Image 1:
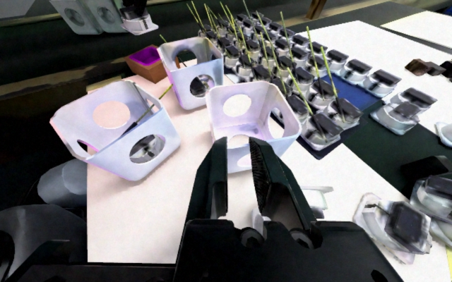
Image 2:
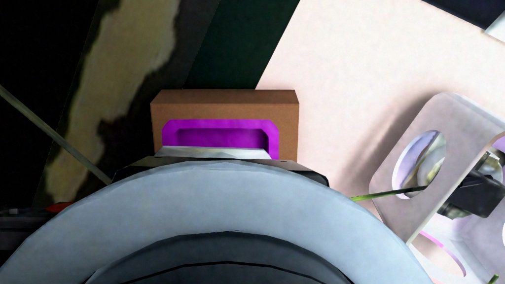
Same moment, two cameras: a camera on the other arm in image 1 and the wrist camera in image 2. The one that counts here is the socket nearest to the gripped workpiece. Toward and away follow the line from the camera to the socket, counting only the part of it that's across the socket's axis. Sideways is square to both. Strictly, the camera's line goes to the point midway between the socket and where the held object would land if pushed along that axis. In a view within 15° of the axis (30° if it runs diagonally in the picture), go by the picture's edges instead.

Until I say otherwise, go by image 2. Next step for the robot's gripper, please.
Tilt the gripped workpiece's back end 4.0 deg to the left, pivoting on its leading end. Twist it 3.5 deg anticlockwise, as seen from its back end. Shift the gripped workpiece 2 mm to the right and 8 mm away from the viewer. Then push it straight in.

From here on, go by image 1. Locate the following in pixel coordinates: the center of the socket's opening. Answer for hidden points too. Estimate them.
[148, 55]

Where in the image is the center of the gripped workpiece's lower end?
[140, 27]

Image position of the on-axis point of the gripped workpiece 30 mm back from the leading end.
[131, 4]

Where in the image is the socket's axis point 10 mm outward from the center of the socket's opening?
[146, 50]

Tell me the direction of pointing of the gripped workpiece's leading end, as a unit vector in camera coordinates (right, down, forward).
[-0.07, 0.50, 0.87]

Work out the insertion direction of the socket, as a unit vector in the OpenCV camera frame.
[0.00, 0.52, 0.85]

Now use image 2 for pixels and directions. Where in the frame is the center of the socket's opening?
[221, 169]

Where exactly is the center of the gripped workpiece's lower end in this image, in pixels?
[212, 195]

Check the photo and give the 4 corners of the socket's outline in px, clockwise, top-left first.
[171, 128], [269, 128], [268, 208], [177, 207]

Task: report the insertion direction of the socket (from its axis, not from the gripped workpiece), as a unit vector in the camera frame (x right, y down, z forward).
[0.01, -0.37, 0.93]

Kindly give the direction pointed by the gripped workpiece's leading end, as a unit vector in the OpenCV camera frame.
[-0.07, -0.36, 0.93]

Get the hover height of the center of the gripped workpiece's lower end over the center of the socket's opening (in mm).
44 mm

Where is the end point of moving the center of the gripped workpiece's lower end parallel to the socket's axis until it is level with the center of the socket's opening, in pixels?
[220, 156]

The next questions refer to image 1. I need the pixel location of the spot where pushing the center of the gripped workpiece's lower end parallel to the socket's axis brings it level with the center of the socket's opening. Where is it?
[152, 53]

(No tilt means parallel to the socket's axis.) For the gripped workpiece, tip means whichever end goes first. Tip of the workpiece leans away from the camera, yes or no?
Yes

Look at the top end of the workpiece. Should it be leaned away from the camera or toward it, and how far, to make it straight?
Away from the camera, 3.4 degrees
